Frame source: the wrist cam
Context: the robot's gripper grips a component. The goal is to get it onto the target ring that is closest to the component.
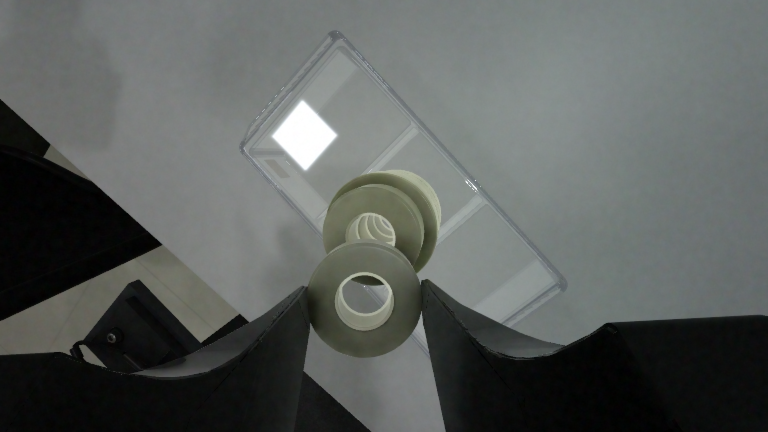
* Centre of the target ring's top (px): (370, 238)
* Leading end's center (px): (365, 290)
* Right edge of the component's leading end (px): (417, 291)
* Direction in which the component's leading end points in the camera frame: [-0.02, -0.04, 1.00]
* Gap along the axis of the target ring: 7.6 mm
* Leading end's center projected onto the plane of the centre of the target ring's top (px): (369, 284)
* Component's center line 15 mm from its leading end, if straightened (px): (357, 303)
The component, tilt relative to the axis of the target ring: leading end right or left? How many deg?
Left, 12°
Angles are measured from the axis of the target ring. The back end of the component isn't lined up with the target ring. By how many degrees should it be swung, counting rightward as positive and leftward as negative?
-12°
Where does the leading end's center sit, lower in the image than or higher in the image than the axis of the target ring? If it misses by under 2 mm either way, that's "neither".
Lower
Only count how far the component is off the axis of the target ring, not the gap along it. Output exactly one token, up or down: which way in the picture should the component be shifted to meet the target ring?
up
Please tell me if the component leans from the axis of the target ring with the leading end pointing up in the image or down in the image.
Down
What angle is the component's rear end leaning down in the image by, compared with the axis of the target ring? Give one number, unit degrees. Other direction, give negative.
-8
